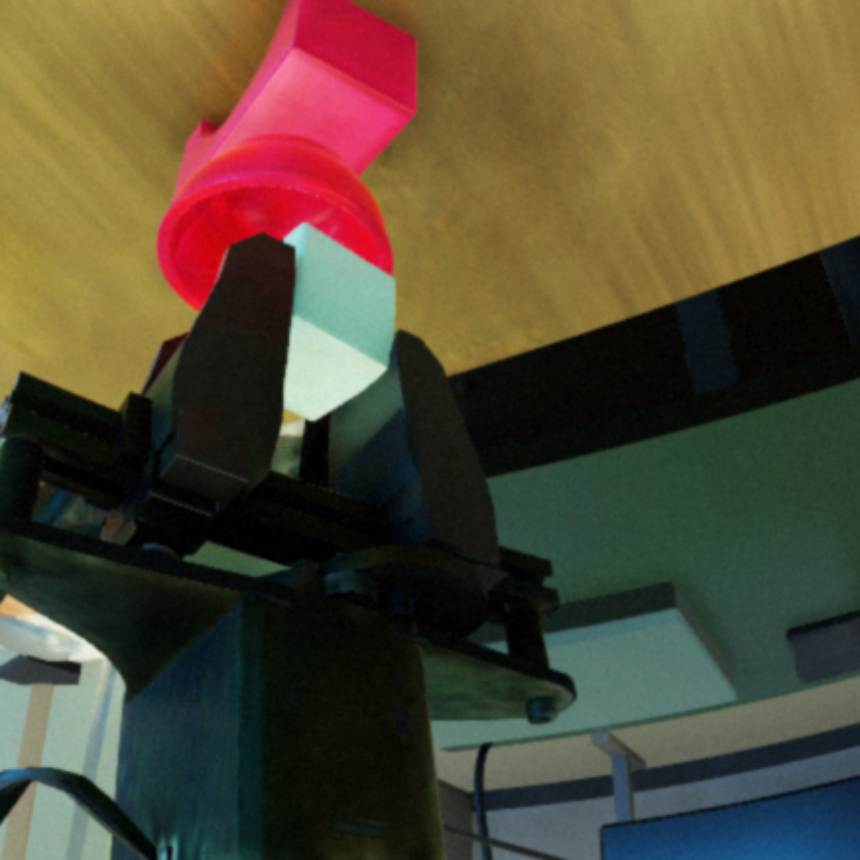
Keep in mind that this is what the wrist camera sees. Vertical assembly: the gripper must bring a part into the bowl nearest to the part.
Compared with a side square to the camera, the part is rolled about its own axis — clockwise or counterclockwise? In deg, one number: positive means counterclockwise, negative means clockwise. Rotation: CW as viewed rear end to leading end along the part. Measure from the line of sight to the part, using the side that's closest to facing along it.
-35.5
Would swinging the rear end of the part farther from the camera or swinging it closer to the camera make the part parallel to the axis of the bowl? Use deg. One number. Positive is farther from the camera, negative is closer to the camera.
+1.2
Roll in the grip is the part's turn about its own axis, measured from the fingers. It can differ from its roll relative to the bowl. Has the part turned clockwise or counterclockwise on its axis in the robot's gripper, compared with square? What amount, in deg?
clockwise, 8.4°
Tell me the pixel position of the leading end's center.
(312, 278)
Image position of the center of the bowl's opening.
(273, 264)
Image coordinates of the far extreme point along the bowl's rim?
(267, 330)
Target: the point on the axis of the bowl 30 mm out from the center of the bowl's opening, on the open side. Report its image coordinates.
(256, 389)
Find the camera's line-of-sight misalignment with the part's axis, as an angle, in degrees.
47.8°
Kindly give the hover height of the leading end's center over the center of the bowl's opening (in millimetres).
2.5 mm
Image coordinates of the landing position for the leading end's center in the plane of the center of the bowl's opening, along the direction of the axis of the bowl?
(313, 269)
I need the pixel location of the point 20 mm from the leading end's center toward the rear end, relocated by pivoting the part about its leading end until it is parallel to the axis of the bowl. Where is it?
(304, 361)
